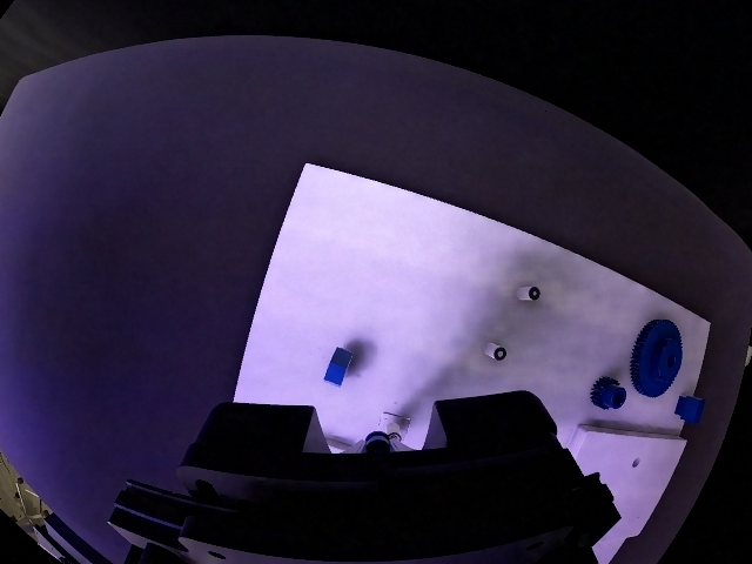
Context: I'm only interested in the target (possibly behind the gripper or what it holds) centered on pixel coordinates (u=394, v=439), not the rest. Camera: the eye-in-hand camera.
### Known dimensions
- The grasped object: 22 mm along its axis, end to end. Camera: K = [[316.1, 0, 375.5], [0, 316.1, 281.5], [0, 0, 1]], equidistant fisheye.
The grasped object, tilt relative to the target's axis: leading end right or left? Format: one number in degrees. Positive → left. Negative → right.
2
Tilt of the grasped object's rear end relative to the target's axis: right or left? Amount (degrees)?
2° right
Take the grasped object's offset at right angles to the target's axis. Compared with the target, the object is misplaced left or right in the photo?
Left
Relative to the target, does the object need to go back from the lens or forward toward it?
Back from the lens, 1.7 mm.
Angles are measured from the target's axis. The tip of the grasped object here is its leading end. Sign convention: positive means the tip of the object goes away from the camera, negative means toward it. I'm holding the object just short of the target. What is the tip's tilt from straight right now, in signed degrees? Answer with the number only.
8
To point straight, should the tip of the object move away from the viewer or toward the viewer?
toward
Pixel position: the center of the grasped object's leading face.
(378, 443)
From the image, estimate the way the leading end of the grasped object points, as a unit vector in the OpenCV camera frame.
[-0.02, 0.18, 0.98]
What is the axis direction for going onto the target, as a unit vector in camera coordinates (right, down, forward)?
[0.01, 0.05, 1.00]
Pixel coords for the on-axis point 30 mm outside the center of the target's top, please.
(396, 465)
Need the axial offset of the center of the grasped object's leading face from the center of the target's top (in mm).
7.0
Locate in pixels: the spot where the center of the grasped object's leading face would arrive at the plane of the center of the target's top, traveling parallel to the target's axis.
(378, 437)
